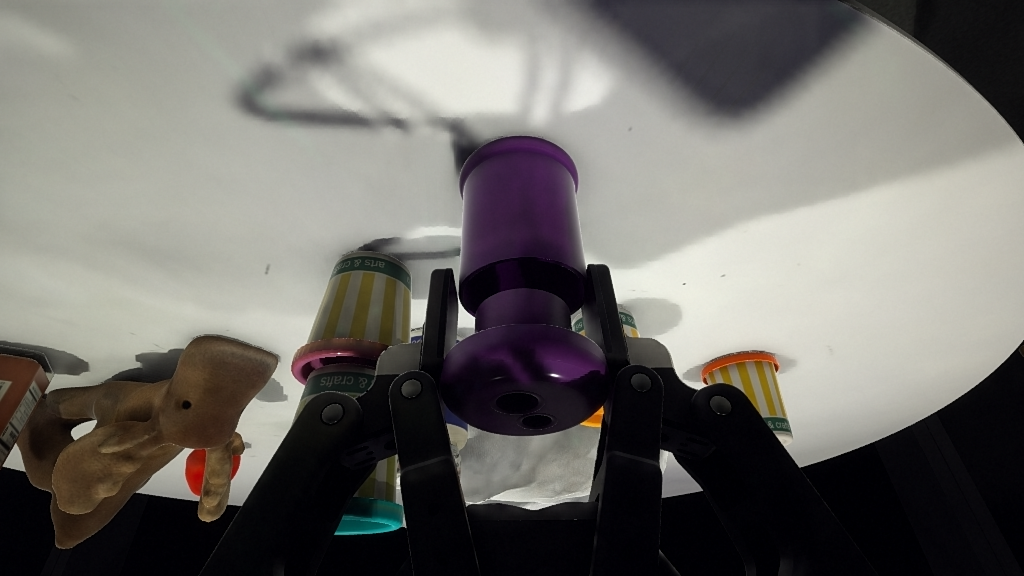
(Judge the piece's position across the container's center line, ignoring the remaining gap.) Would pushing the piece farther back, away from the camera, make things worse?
No
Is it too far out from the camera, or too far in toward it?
Too far in toward the camera, 4.9 mm.
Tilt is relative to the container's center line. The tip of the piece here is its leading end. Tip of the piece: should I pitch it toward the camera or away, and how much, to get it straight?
Toward, 6°
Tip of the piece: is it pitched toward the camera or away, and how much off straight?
Away, 6°
